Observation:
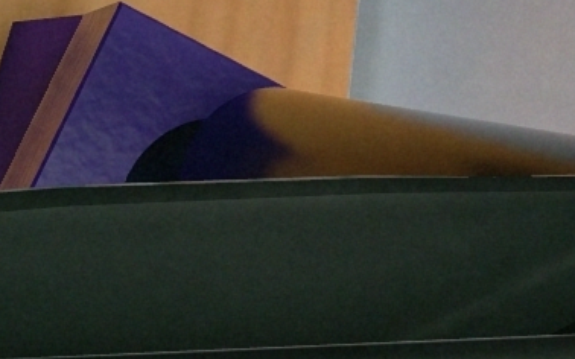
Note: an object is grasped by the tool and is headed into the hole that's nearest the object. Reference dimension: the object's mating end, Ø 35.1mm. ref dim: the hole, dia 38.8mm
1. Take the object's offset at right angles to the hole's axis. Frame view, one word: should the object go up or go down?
down

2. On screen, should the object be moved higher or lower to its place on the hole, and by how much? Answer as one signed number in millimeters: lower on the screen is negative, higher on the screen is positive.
-9 mm

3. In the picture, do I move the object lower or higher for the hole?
Move it lower in the picture.

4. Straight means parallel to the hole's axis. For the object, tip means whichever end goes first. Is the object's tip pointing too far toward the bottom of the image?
No

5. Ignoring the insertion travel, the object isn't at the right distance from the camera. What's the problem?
It's too far from the camera.

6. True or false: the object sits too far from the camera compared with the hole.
True

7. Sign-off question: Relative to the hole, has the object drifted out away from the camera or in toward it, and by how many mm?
Out away from the camera, 6 mm
